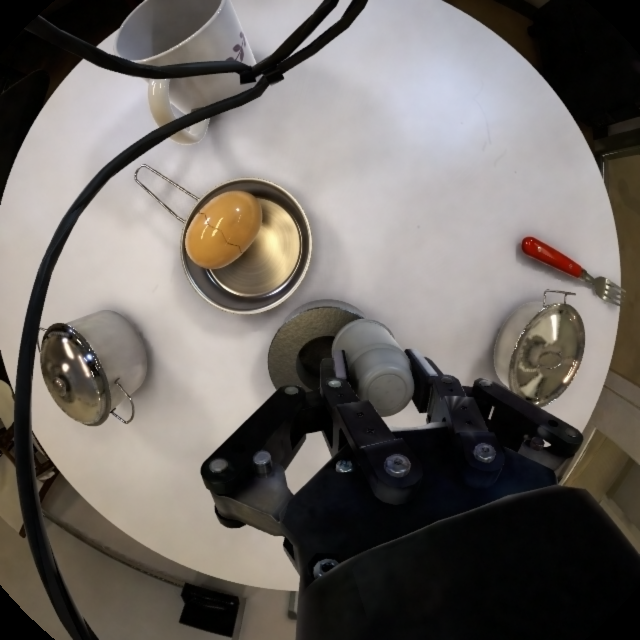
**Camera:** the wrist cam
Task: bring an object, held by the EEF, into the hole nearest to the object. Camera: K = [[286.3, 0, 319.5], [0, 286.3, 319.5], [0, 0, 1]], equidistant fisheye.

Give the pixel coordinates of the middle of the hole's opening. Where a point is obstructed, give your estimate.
(327, 366)
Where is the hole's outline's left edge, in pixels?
(296, 371)
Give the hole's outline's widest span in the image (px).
63 px
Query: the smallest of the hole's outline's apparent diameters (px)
58 px
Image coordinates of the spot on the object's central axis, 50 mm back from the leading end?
(378, 376)
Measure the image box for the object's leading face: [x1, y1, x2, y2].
[331, 318, 395, 380]
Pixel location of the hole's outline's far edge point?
(332, 393)
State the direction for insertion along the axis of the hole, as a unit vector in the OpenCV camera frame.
[0.02, -0.25, 0.97]
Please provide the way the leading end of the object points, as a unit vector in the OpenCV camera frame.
[-0.01, -0.18, 0.98]
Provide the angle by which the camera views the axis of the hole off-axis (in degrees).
23°
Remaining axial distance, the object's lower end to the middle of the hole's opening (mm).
5.6 mm
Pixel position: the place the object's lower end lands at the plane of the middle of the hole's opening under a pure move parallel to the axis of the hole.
(363, 347)
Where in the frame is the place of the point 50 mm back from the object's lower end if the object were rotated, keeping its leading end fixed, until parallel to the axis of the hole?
(375, 381)
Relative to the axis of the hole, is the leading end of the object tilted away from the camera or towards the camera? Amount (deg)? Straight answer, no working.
away, 3°
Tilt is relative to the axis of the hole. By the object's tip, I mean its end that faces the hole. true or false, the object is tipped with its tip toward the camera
false
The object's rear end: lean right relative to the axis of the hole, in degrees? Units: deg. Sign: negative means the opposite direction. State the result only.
2
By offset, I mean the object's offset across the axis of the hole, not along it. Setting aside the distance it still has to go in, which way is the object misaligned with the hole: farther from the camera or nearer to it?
Nearer
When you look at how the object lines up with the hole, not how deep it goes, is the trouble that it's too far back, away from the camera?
No
